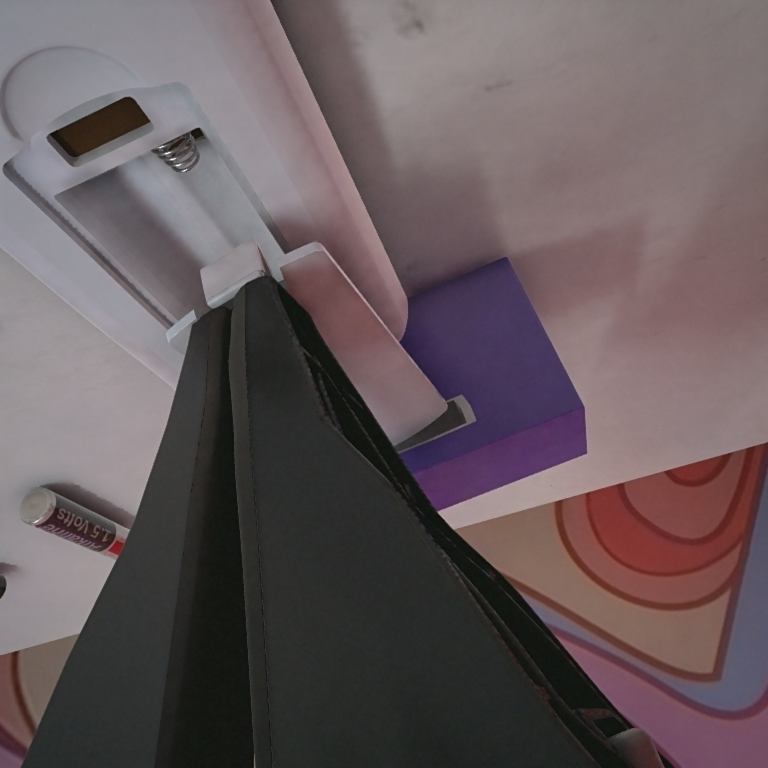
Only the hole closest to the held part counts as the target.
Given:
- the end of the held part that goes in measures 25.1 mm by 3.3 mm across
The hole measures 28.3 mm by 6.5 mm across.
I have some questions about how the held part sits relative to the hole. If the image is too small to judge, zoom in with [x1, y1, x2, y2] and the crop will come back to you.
[210, 160, 550, 500]
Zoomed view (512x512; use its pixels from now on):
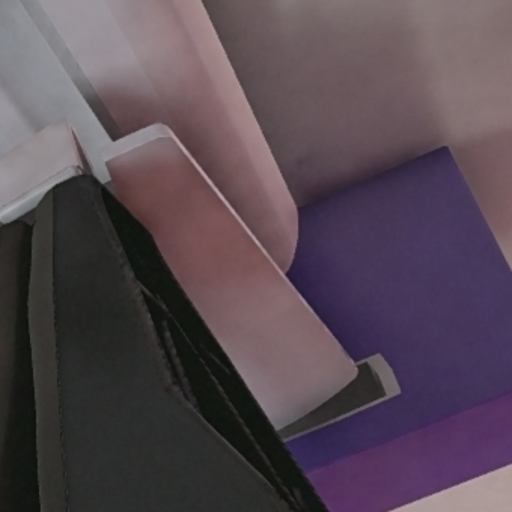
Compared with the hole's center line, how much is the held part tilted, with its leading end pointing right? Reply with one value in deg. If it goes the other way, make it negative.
+5
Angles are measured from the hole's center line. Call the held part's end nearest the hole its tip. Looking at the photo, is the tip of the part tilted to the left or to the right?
To the right.
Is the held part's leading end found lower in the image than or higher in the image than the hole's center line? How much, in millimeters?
Lower, 0.5 mm
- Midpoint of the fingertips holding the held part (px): (68, 251)
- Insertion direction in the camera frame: [0.28, 0.44, 0.85]
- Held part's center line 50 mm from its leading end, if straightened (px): (151, 227)
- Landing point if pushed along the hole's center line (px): (285, 419)
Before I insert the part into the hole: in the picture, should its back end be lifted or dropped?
Lifted
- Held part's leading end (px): (284, 418)
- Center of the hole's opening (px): (286, 416)
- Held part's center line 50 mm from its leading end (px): (106, 253)
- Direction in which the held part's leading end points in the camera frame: [0.37, 0.39, 0.84]
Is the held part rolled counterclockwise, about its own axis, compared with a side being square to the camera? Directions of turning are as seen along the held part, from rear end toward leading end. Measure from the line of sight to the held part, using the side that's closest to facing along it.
No
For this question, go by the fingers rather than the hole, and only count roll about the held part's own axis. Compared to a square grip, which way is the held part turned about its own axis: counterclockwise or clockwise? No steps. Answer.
Counterclockwise
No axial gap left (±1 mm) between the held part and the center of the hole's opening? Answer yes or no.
Yes
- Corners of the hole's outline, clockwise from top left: (188, 433), (372, 359), (387, 397), (200, 472)
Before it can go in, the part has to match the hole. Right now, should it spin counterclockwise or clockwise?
clockwise
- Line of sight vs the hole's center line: 27°
